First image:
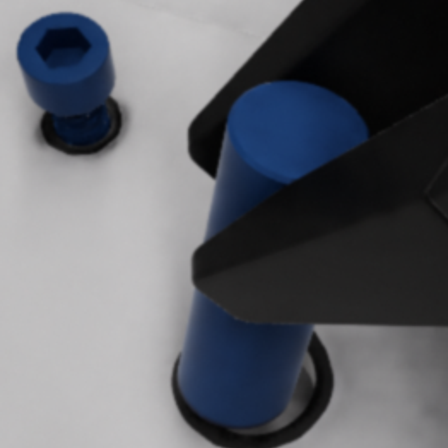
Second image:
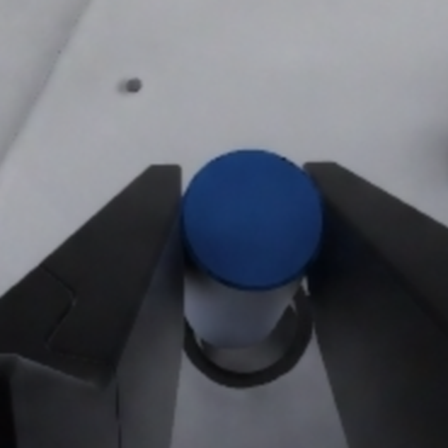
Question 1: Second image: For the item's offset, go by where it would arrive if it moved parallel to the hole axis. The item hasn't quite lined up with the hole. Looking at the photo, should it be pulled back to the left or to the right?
It should be pulled back to the right.
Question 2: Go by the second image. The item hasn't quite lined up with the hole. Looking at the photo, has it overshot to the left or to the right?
It has overshot to the left.
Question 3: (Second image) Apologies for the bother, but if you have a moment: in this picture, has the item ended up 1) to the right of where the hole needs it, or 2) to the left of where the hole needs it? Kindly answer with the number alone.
2
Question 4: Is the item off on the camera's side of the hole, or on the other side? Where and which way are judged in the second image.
the other side
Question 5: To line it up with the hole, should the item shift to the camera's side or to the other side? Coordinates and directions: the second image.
the camera's side
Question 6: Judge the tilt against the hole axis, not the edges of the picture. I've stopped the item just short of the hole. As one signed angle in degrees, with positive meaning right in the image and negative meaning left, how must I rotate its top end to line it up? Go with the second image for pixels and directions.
-6°
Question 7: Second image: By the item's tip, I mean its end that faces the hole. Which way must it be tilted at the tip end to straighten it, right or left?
right
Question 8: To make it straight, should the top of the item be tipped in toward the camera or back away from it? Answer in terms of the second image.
It should be tipped 14 degrees back away from the camera.
